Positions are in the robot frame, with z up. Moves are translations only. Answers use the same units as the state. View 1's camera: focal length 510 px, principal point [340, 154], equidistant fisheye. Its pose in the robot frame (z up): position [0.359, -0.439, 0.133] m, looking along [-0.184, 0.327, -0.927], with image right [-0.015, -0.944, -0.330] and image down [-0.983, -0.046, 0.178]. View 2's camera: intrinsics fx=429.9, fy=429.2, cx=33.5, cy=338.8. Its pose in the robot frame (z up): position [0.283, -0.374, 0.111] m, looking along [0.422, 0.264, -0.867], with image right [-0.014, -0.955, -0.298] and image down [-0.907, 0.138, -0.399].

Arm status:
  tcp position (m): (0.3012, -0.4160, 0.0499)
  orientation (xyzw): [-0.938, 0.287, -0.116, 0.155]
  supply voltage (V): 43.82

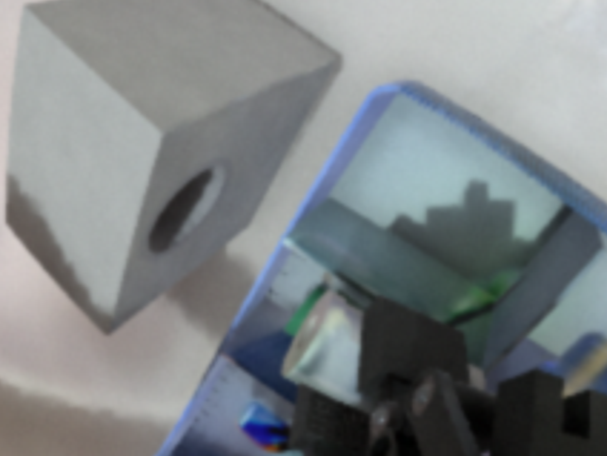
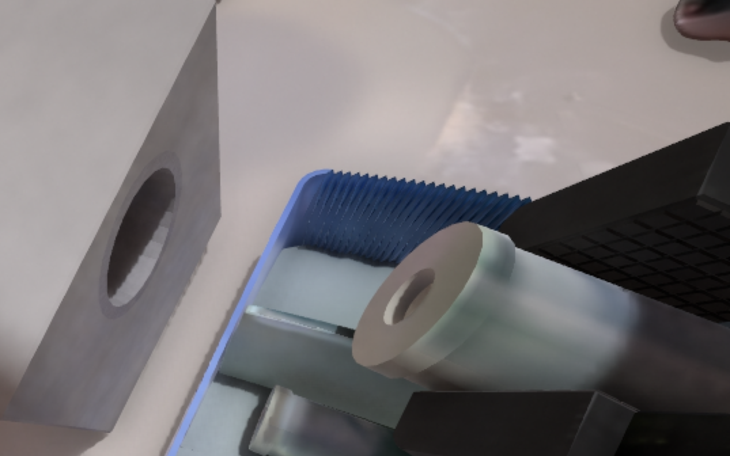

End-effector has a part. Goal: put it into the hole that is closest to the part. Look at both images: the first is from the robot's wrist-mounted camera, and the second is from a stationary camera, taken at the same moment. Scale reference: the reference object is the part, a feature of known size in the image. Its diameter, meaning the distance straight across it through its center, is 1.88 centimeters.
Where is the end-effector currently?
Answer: (0.3012, -0.4160, 0.0499)

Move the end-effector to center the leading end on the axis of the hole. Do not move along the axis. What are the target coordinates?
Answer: (0.3010, -0.4159, 0.0439)
